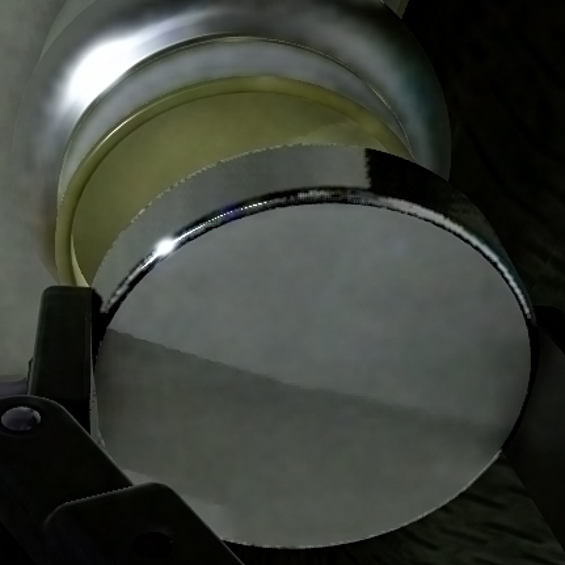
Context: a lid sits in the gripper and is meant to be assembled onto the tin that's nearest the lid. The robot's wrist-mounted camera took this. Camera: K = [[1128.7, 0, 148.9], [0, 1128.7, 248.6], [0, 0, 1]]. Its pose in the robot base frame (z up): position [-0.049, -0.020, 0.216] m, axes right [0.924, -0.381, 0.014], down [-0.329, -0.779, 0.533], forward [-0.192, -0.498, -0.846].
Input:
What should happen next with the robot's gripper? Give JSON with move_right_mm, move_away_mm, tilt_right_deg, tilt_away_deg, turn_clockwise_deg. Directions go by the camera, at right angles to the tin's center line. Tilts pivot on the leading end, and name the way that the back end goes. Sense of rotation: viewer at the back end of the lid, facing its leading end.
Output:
{"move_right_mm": -6.0, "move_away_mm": -4.0, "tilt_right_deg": 0, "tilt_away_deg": 0, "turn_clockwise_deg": 0}
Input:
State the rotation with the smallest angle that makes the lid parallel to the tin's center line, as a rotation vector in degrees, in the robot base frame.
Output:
[0, 0, 0]
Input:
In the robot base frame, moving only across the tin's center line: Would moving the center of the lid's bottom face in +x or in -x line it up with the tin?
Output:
-x
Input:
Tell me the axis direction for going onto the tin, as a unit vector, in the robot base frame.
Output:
[0.00, 0.00, -1.00]
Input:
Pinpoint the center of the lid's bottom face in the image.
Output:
(298,333)
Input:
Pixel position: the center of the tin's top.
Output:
(243,253)
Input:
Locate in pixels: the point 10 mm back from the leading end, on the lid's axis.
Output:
(307,375)
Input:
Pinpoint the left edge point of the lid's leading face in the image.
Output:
(89,370)
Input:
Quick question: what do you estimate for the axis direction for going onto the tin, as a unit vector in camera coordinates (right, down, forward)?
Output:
[-0.01, -0.53, 0.85]
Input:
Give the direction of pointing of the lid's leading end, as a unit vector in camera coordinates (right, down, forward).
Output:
[-0.02, -0.53, 0.85]
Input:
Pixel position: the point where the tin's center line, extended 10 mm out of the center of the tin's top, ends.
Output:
(249,288)
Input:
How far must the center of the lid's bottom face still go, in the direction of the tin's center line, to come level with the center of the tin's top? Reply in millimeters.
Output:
18.1 mm
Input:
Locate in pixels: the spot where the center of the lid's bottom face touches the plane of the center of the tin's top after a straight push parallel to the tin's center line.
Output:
(284,266)
